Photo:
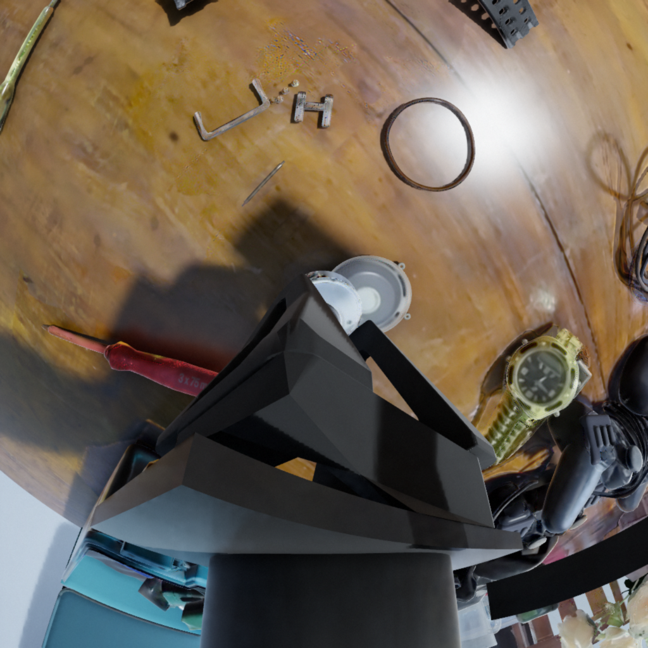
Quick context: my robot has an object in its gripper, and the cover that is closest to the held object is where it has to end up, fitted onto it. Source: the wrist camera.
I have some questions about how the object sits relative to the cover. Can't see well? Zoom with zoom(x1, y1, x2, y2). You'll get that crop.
zoom(60, 110, 420, 470)
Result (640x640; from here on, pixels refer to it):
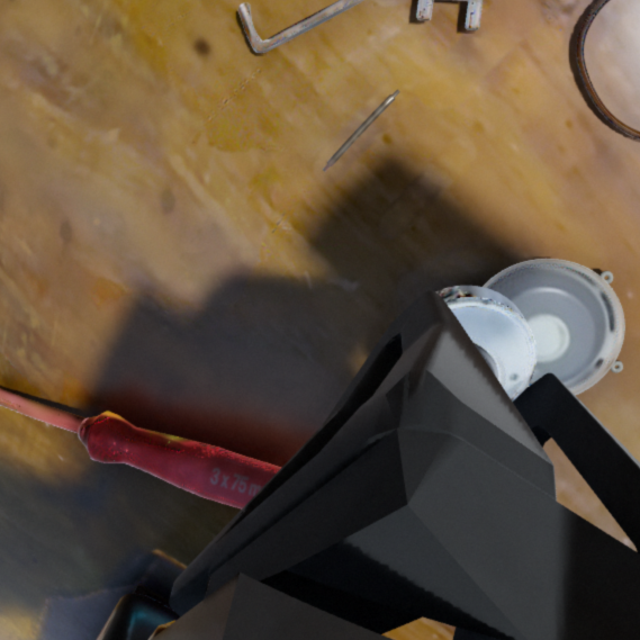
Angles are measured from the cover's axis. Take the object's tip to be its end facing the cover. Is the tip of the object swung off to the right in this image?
No.
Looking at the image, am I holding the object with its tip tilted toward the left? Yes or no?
Yes
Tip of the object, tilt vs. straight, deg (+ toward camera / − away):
4°
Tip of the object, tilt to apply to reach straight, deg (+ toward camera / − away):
-4°
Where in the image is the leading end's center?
(462, 350)
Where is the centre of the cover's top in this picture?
(542, 341)
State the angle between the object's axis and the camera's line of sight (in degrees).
29°
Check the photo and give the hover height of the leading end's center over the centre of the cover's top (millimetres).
3.9 mm
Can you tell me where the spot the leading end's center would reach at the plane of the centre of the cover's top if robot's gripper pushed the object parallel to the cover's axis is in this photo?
(462, 343)
